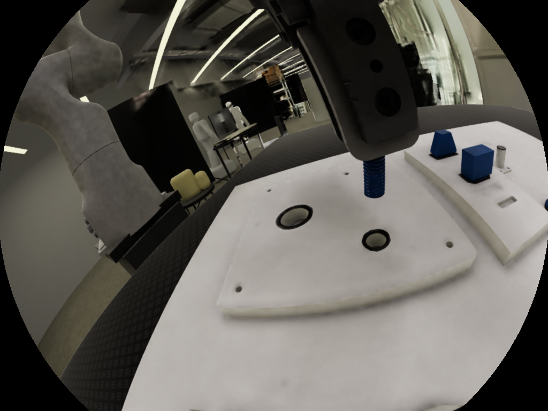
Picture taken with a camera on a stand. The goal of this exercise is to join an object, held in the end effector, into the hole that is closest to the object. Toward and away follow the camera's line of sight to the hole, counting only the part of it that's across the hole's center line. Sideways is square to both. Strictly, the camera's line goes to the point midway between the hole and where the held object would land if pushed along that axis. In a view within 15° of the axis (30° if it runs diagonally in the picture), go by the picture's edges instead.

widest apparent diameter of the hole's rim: 21 px
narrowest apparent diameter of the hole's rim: 15 px
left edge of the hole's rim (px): (365,240)
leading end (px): (374,192)
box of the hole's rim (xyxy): [366, 232, 386, 247]
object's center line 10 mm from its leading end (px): (374,167)
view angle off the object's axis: 59 degrees
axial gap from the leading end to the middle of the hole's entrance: 21 mm
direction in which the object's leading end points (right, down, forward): [0.26, 0.82, 0.51]
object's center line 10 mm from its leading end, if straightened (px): (371,168)
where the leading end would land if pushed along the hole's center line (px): (377,233)
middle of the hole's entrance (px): (376,239)

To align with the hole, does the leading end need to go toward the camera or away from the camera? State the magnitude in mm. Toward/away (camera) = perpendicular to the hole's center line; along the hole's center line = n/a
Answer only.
toward, 4 mm

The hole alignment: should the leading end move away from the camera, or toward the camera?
toward

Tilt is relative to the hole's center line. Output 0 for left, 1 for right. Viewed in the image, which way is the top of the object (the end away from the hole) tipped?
1
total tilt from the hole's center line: 7 degrees
